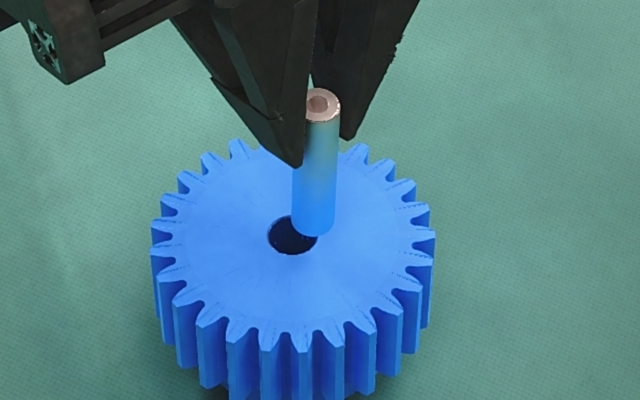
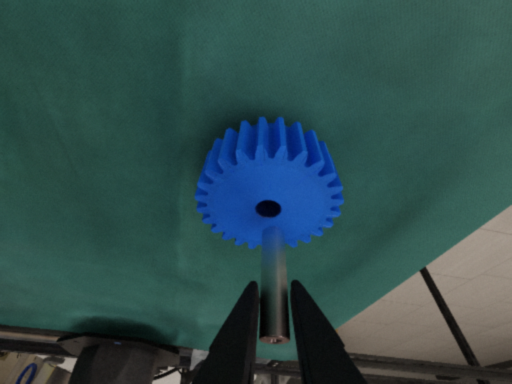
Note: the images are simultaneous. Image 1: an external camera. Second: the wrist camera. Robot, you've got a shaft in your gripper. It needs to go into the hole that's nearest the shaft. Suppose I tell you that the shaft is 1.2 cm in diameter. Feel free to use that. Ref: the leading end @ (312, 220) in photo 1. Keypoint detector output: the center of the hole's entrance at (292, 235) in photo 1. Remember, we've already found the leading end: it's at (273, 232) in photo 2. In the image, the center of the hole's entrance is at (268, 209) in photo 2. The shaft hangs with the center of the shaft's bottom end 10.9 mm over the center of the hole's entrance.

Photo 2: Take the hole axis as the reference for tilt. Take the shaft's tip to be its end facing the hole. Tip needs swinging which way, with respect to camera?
Away from the camera.

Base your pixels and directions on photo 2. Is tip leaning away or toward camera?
toward

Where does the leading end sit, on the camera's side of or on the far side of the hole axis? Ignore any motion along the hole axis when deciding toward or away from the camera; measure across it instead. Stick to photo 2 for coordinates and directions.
Far side
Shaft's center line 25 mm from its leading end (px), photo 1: (314, 164)
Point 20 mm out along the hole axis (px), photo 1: (291, 189)
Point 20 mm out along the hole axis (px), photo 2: (268, 239)
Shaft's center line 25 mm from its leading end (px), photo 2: (273, 277)
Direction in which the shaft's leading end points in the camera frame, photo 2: [0.04, -0.71, 0.70]
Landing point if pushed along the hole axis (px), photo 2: (272, 217)
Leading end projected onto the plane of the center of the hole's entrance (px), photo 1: (312, 244)

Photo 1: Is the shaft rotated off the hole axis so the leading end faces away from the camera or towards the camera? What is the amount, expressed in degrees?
3° away
